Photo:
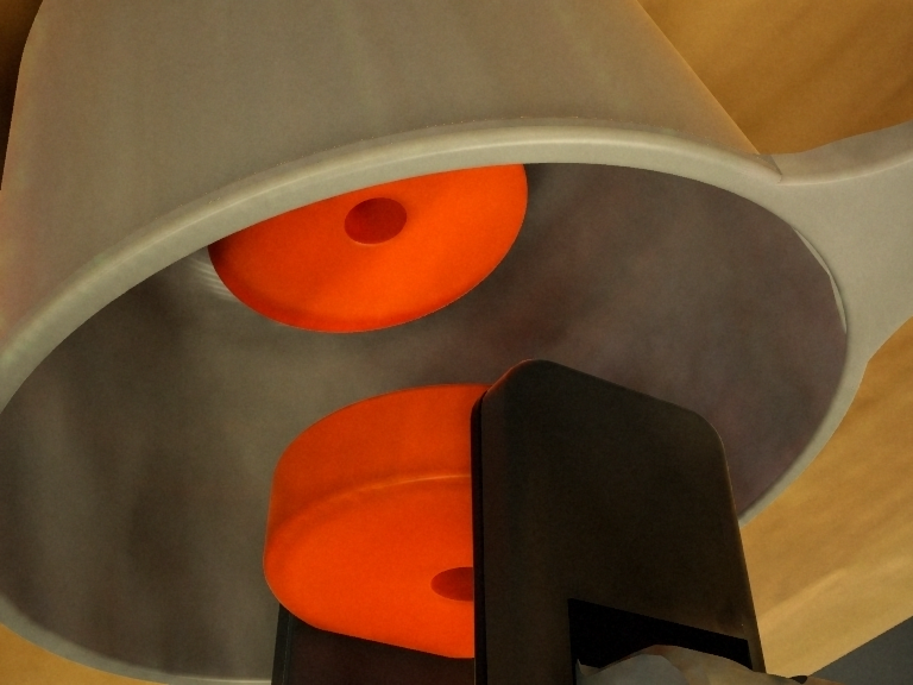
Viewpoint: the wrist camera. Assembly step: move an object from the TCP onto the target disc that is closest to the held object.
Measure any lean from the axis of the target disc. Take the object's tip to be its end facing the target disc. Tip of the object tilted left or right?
Right
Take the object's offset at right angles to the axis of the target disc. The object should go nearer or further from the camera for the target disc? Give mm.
Nearer, 3 mm.
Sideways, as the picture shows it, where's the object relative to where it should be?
Too far right
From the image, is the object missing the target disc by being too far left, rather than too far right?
No
